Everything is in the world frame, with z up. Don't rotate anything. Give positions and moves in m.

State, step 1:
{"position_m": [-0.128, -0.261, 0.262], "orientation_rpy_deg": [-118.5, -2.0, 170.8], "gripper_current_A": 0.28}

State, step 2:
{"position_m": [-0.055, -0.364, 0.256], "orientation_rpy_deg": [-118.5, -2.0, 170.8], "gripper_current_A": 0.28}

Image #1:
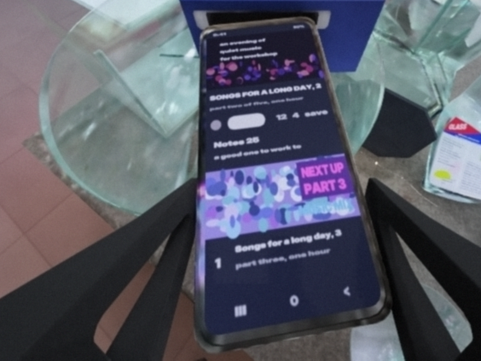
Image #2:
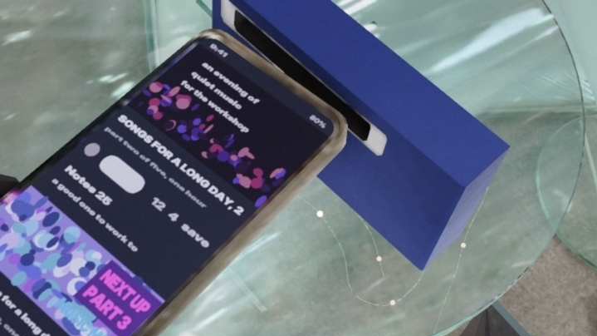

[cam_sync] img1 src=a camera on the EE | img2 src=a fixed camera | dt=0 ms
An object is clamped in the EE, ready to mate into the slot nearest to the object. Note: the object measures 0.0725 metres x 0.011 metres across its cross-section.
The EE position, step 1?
[-0.128, -0.261, 0.262]
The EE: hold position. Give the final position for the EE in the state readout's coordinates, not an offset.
[-0.055, -0.364, 0.256]
